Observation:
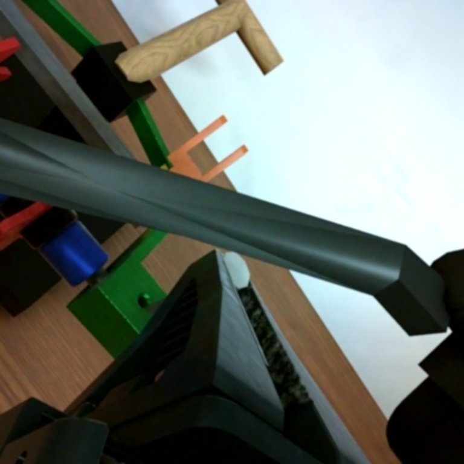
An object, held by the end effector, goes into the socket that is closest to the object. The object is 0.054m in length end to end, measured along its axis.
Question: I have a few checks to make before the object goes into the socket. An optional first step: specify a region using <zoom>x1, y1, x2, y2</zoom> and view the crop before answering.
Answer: <zoom>80, 250, 180, 350</zoom>
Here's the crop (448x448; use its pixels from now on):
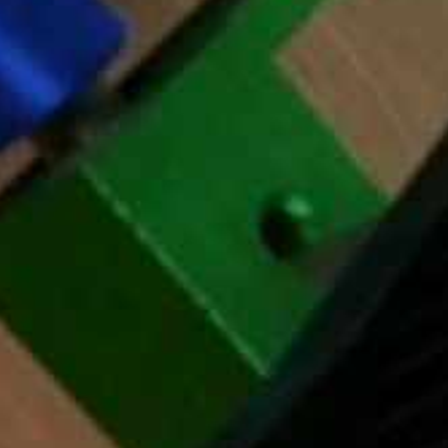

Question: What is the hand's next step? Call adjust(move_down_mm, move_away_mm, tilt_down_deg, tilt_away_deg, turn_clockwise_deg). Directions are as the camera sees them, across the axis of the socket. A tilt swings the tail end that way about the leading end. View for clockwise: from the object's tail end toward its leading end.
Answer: adjust(-4.9, 8.0, 0, 1, 0)

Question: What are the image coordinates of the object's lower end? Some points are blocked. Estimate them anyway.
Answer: [301, 275]

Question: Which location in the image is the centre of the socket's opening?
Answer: [287, 229]

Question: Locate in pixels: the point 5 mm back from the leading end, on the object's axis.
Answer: [333, 260]

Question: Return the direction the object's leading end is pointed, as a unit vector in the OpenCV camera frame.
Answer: [-0.73, 0.40, 0.56]

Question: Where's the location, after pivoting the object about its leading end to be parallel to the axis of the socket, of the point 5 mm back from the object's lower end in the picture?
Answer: [333, 260]
